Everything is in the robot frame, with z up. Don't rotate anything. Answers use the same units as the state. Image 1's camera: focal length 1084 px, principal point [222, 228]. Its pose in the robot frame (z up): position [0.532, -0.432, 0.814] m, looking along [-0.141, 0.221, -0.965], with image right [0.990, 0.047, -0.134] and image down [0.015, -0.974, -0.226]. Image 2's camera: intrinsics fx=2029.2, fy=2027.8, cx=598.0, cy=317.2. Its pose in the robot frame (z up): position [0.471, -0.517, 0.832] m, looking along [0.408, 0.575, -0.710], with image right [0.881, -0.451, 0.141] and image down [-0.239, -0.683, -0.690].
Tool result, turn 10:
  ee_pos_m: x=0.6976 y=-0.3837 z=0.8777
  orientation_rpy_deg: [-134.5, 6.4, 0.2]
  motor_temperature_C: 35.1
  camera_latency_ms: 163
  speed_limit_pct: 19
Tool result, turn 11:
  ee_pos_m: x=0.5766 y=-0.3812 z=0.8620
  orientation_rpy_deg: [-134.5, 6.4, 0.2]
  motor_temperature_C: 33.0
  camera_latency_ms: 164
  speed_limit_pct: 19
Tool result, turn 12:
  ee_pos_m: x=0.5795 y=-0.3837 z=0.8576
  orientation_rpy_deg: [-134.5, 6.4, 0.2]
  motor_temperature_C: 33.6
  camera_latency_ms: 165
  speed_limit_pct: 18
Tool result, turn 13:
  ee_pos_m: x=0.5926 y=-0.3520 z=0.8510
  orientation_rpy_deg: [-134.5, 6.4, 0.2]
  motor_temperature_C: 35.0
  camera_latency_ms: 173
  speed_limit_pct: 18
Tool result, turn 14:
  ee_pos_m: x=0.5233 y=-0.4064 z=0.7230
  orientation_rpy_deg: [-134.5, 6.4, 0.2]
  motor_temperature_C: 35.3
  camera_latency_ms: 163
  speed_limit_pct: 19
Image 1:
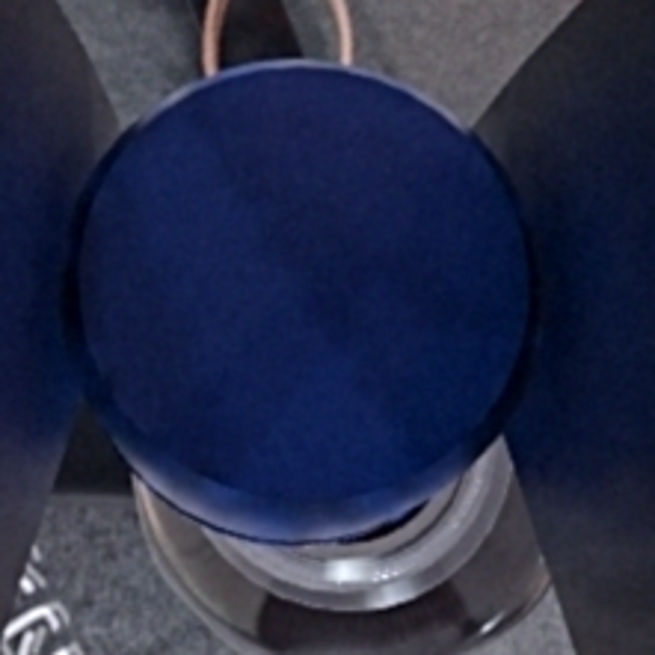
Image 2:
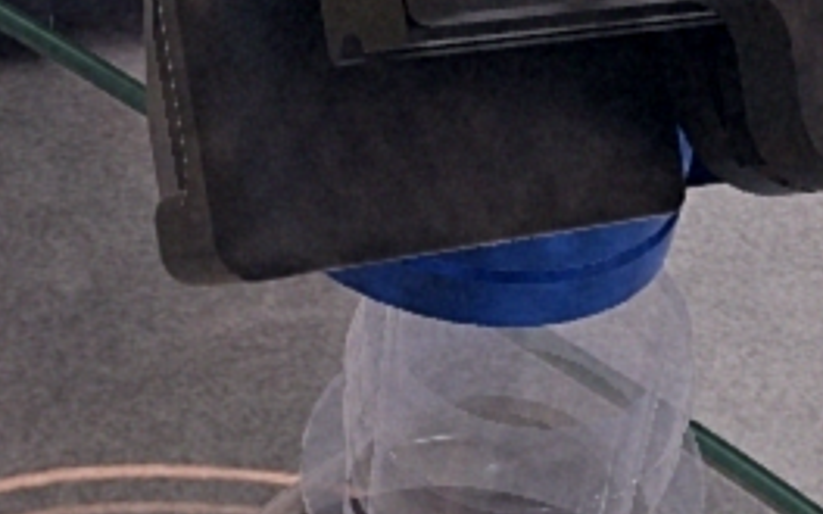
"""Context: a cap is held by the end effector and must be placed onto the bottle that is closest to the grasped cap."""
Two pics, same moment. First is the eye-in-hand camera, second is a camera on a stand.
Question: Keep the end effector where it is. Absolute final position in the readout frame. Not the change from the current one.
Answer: x=0.5233 y=-0.4064 z=0.7230
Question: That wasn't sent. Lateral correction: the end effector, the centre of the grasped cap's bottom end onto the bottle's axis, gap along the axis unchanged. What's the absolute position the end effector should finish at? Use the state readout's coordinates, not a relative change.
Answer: x=0.5268 y=-0.4124 z=0.7230
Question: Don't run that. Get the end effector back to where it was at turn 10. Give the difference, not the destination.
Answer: x=0.1743 y=0.0227 z=0.1547
